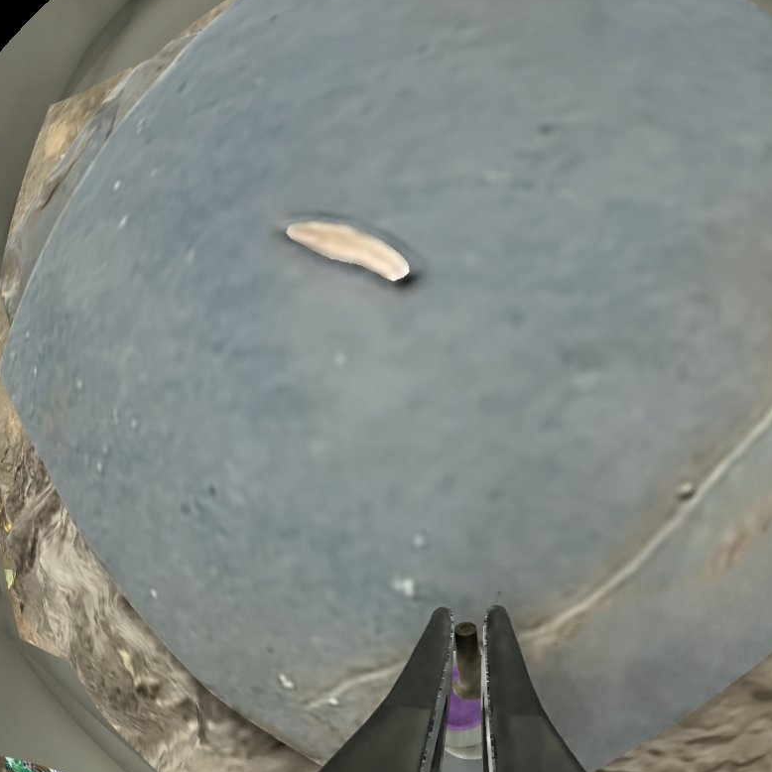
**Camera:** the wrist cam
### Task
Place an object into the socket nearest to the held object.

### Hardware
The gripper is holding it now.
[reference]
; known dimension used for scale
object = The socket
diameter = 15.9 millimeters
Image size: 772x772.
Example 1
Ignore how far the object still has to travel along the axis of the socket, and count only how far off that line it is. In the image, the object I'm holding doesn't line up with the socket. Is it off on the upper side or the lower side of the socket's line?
upper
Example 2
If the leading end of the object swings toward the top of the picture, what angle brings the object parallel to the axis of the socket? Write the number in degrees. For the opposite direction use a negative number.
29
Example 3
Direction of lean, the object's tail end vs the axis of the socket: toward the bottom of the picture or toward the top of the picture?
Up
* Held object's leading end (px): [472, 690]
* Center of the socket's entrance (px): [459, 698]
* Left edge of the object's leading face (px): [453, 690]
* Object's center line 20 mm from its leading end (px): [466, 634]
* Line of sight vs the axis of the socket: 14°
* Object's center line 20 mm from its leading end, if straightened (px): [464, 670]
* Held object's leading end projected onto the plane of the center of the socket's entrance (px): [473, 692]
